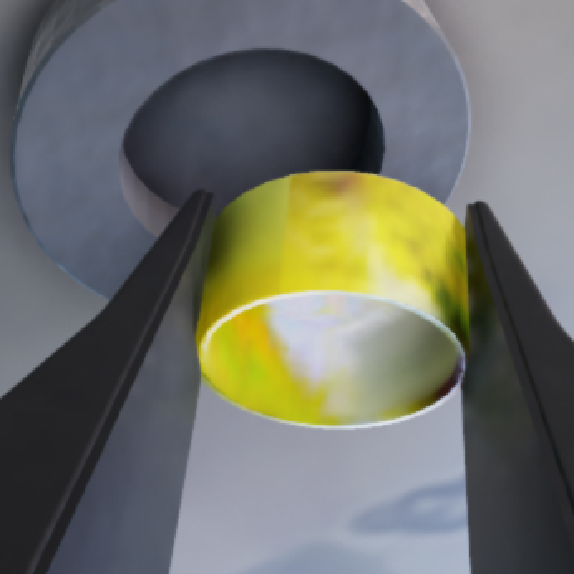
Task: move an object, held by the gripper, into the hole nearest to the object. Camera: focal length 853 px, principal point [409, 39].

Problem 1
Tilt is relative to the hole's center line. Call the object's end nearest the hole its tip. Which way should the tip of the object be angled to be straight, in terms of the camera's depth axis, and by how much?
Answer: Away from the camera, 9°
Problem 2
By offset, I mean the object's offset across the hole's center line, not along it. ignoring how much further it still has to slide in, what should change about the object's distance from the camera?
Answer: make it closer
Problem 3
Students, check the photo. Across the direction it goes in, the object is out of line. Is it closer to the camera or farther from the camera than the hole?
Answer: Farther
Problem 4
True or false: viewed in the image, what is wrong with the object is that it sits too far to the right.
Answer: True
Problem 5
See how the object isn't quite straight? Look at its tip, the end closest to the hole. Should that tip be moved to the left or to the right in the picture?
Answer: Left
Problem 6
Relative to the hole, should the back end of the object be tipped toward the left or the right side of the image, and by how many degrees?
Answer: Toward the right side, 15 degrees
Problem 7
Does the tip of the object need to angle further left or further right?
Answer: Further left
